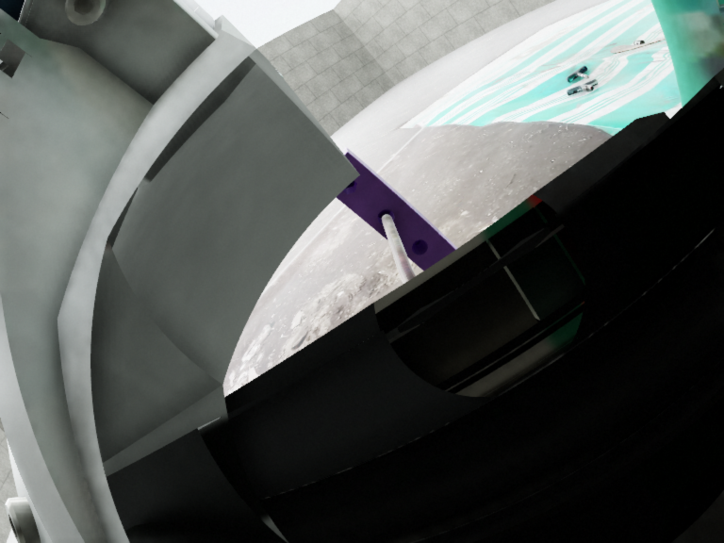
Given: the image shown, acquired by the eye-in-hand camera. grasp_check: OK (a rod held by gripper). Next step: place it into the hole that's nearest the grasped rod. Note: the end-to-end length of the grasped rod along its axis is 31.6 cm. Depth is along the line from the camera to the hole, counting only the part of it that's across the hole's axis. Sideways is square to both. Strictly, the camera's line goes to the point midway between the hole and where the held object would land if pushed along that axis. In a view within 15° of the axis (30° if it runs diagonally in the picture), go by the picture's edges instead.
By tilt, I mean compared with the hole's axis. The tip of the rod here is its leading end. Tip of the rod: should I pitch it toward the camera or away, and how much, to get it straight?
Away, 4°
